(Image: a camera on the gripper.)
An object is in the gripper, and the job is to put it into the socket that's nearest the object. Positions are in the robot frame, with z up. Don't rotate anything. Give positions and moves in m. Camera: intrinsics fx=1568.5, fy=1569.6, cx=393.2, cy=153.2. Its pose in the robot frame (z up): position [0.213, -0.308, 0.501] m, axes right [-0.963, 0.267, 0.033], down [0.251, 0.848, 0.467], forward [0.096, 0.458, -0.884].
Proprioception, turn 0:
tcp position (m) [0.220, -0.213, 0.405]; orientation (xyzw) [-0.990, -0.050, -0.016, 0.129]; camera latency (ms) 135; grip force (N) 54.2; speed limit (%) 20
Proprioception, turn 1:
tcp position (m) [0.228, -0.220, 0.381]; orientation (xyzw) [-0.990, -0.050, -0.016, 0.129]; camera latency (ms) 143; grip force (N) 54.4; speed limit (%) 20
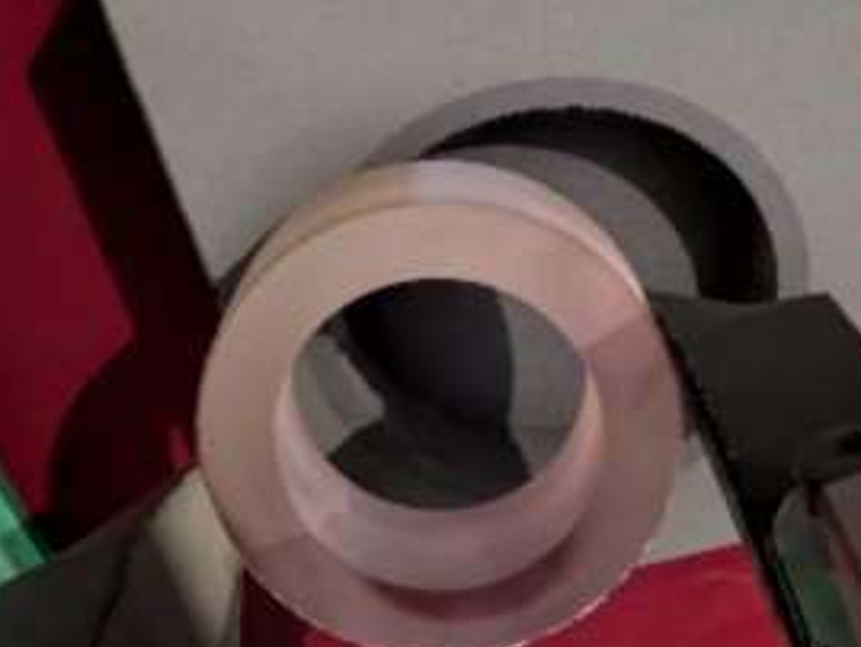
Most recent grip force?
54.4 N
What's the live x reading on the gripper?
0.228
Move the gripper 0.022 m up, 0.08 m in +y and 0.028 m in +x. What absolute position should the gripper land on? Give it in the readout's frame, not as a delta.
[0.256, -0.140, 0.403]
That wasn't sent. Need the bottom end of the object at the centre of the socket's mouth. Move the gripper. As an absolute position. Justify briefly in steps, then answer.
Now at [0.228, -0.220, 0.381]
Move by [-0.012, 0.002, -0.010]
x: 0.228 - 0.012 = 0.216
y: -0.220 + 0.002 = -0.218
z: 0.381 - 0.010 = 0.371
Answer: [0.216, -0.218, 0.371]
